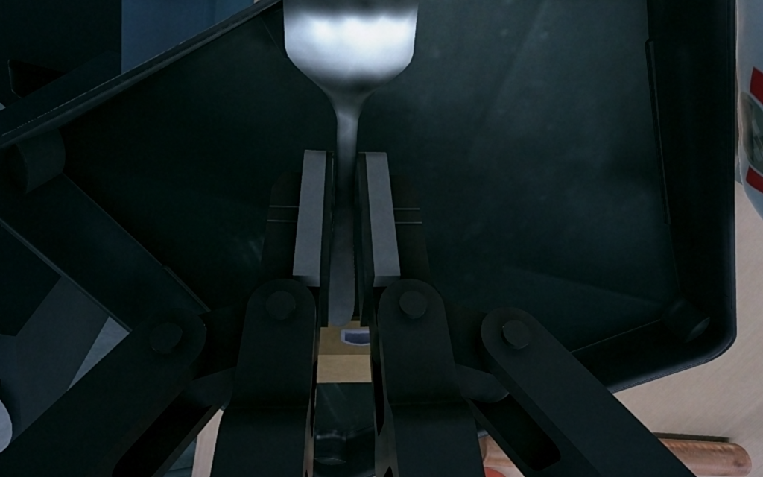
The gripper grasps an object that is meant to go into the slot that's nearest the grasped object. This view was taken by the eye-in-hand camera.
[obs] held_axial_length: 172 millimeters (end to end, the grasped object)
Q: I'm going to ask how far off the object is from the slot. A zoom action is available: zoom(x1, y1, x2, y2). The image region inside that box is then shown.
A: zoom(270, 250, 420, 400)
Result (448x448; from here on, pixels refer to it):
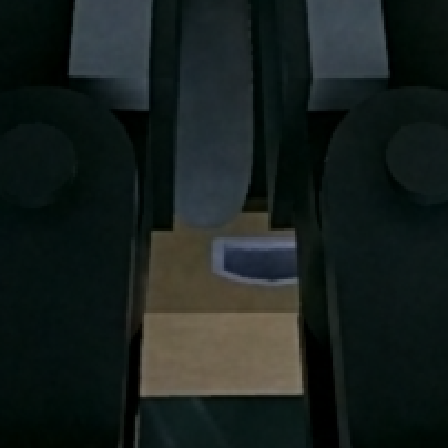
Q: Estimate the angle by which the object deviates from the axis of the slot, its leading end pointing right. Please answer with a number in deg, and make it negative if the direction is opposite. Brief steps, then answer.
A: Leading end at [206, 223]
50 mm back along its center line: [216, 34]
If it were straight, that would be at [223, 38]
The difference has a component of 8.4 px left
At about 9.17 px/mm, that's 8.4 / 9.17 = 0.9 mm
Its rear end leans asin(0.9 / 50) = 1° that way, so its leading end points right
So: 1
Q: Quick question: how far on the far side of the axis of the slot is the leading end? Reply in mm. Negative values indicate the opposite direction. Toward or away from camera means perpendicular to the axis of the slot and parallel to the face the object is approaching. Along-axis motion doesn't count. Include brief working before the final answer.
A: Leading end at [206, 223], slot at [271, 261]
Gap along the axis ≈ 22.5 mm
Pushed straight in, it lands at [201, 282]
Its miss has a component of 30.4 px to the near side
Scale that way ≈ 6.19 px/mm
Offset = 30.4 / 6.19 = 4.9 mm
So: -4.9
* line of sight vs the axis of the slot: 22°
